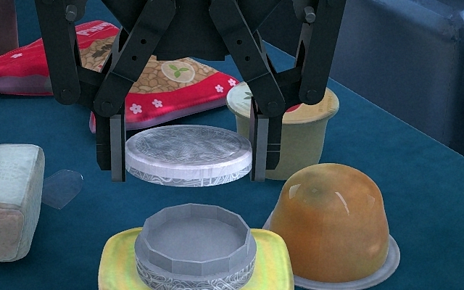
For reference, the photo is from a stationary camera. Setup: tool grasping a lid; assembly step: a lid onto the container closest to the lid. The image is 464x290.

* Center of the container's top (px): [195, 231]
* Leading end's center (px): [188, 163]
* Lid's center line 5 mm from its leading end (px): [188, 153]
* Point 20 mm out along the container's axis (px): [196, 197]
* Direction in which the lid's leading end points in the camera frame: [-0.02, 0.94, 0.33]

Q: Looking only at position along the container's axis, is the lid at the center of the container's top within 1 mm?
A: No
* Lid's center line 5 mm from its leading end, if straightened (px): [188, 154]
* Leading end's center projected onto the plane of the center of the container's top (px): [187, 231]
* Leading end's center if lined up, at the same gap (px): [196, 163]

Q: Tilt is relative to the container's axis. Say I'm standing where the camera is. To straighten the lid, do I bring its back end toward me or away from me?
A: Toward

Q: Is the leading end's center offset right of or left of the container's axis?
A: Left

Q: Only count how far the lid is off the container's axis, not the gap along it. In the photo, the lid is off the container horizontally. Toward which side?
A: The left side
